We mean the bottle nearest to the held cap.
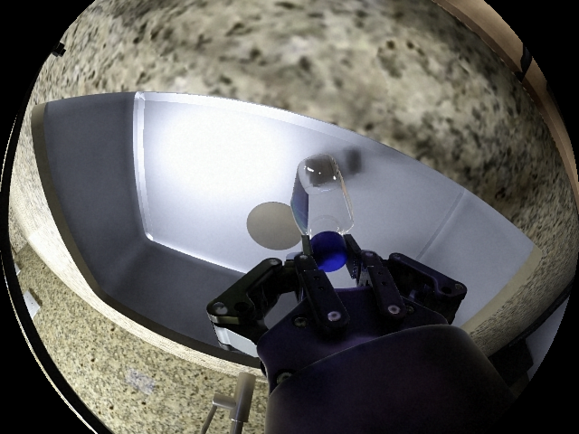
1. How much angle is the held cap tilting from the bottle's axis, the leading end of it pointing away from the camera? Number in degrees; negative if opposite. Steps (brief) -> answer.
If it were straight, the held cap would be seen about 40° from end-on
It's seen about 45° from end-on
Its tail end leans 45 - 40 = 5° away from the camera, so its leading end points toward the camera
Answer: -5
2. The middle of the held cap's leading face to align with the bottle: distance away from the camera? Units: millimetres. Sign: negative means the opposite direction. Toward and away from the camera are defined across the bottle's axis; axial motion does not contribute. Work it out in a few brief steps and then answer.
Leading end at (326, 244), bottle at (324, 232)
Gap along the axis ≈ 14.6 mm
Pushed straight on, it lands at (325, 234)
Its miss has a component of 1.4 px away from the camera
Scale that way ≈ 0.9 px/mm
Offset = 1.4 / 0.9 = 1.6 mm
Answer: -1.6
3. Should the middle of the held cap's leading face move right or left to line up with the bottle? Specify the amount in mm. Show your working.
Leading end at (326, 244), bottle at (324, 232)
Gap along the axis ≈ 14.6 mm
Pushed straight on, it lands at (325, 234)
Its miss has a component of 0.6 px right
Scale that way ≈ 1.13 px/mm
Offset = 0.6 / 1.13 = 0.5 mm
Answer: left, 0.5 mm
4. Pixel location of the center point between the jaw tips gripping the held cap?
(325, 245)
